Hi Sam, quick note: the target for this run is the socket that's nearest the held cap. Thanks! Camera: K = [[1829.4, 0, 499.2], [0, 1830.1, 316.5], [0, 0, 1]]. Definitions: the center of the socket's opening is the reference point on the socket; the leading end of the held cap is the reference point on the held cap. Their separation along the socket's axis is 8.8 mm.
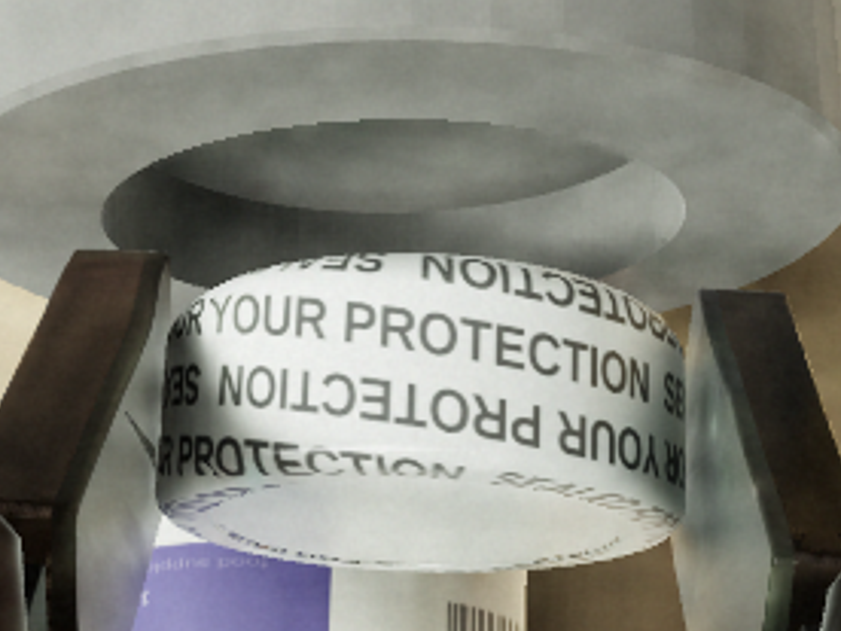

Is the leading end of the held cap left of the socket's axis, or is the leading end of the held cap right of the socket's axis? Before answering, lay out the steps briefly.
Leading end at (427, 333), socket at (396, 228)
Gap along the axis ≈ 8.8 mm
Pushed straight in, it lands at (425, 225)
Its miss has a component of 29.0 px right
Scale that way ≈ 12.68 px/mm
Offset = 29.0 / 12.68 = 2.3 mm
Answer: Right
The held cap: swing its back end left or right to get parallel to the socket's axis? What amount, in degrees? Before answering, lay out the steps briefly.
Leading end at (427, 333)
10 mm back along its center line: (423, 458)
If it were straight, that would be at (430, 460)
The difference has a component of 7.0 px left
At about 13.18 px/mm, that's 7.0 / 13.18 = 0.5 mm
Its back end leans asin(0.5 / 10) = 3° that way, so its leading end points right
Answer: 3° right
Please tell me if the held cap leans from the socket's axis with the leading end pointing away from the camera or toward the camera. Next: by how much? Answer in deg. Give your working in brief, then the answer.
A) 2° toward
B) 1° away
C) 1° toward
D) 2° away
Leading end at (427, 333)
10 mm back along its center line: (423, 458)
If it were straight, that would be at (430, 460)
The difference has a component of 1.1 px toward the camera
At about 2.61 px/mm, that's 1.1 / 2.61 = 0.4 mm
Its back end leans asin(0.4 / 10) = 2° that way, so its leading end points away from the camera
Answer: D
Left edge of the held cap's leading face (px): (175, 325)
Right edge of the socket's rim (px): (682, 223)
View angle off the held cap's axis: 72°
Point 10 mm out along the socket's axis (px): (398, 350)
